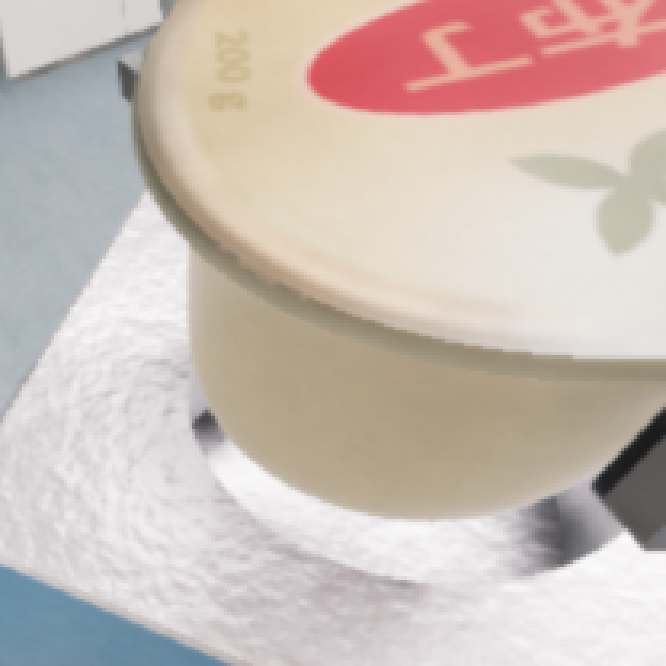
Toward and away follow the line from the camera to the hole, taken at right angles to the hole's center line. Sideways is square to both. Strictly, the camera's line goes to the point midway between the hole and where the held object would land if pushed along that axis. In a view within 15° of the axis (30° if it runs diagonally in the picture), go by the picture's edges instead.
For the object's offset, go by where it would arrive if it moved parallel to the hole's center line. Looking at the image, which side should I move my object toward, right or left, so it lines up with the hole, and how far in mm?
Right, 4 mm

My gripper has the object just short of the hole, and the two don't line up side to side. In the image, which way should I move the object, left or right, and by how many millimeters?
Right, 4 mm

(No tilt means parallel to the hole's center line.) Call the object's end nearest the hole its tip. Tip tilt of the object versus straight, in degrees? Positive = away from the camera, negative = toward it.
+1.6°

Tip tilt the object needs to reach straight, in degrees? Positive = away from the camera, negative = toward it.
-1.6°
